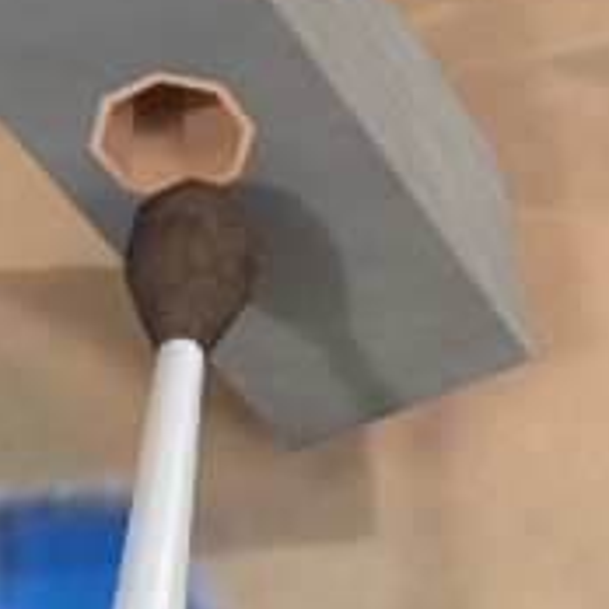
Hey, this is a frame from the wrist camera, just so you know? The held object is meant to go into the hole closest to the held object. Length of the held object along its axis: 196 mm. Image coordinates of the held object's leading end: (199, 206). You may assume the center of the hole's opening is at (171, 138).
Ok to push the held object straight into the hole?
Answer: No. Swing the held object's tail end 4° right and 3° farther from the camera, pivoting on its leading end. Shift the held object 2.6 mm left and 1.8 mm closer to the camera. Then push it straight in.
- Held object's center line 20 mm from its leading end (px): (180, 355)
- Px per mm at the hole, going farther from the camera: 8.2
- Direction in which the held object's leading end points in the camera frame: [0.12, -0.63, 0.76]
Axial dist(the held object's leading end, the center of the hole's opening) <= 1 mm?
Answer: No
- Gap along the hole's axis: 7.6 mm
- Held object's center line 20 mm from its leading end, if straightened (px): (197, 364)
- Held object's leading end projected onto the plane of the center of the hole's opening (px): (199, 152)
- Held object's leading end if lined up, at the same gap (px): (170, 191)
